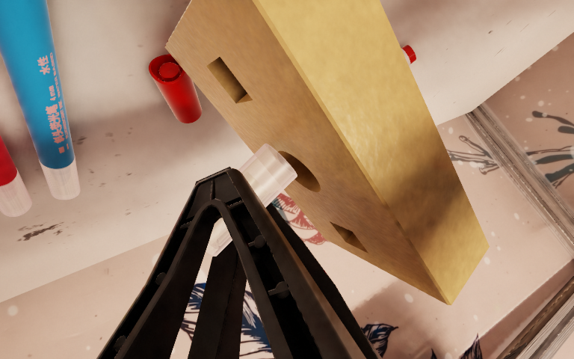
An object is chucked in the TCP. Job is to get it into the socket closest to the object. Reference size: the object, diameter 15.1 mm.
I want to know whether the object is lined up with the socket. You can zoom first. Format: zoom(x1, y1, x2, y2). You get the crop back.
zoom(180, 90, 380, 290)
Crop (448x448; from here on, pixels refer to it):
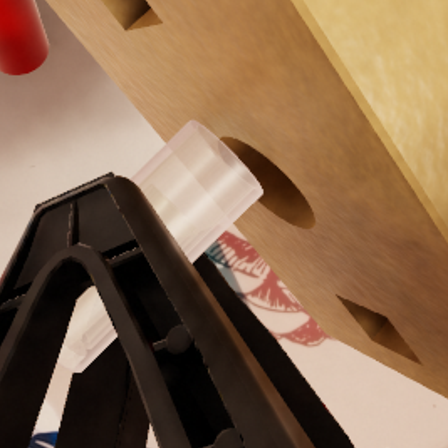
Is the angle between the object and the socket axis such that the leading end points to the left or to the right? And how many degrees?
1° right
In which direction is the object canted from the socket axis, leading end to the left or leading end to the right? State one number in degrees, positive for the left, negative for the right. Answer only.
-1
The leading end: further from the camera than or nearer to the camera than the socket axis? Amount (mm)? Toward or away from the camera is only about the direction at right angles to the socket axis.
2.1 mm nearer
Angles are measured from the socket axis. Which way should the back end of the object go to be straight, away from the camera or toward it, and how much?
Toward the camera, 9 degrees.
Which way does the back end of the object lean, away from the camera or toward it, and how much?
Away from the camera, 9 degrees.
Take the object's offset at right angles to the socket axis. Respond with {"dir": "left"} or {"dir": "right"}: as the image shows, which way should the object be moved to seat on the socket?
{"dir": "right"}
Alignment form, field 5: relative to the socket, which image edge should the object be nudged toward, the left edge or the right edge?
Right edge
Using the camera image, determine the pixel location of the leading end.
(227, 156)
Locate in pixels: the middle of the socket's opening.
(265, 183)
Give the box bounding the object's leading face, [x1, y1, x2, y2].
[190, 119, 264, 193]
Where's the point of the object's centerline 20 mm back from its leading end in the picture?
(128, 253)
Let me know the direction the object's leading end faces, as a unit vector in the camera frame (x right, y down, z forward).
[0.70, -0.70, 0.10]
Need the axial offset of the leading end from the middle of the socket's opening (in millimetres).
1.7
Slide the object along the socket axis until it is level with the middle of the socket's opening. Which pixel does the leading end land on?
(234, 148)
